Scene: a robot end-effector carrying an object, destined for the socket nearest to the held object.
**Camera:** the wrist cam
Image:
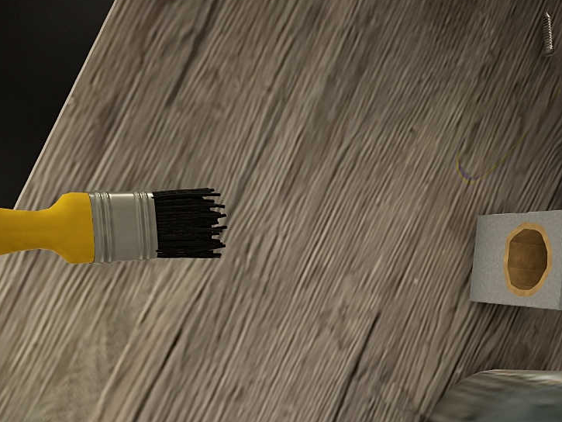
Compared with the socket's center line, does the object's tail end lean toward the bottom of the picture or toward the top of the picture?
down

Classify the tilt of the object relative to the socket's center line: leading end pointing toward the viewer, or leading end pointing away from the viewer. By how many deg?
12.7° away

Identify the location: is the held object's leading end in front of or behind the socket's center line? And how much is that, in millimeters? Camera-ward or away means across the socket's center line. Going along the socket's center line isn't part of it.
0.2 mm behind

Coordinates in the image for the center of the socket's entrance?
(527,259)

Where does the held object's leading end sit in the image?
(216,222)

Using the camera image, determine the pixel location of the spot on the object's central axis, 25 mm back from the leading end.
(164,224)

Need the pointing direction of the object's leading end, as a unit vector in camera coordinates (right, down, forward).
[0.85, -0.09, 0.51]

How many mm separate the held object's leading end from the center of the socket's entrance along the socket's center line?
172.9 mm

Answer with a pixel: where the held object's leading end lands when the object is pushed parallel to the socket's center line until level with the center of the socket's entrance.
(527,258)
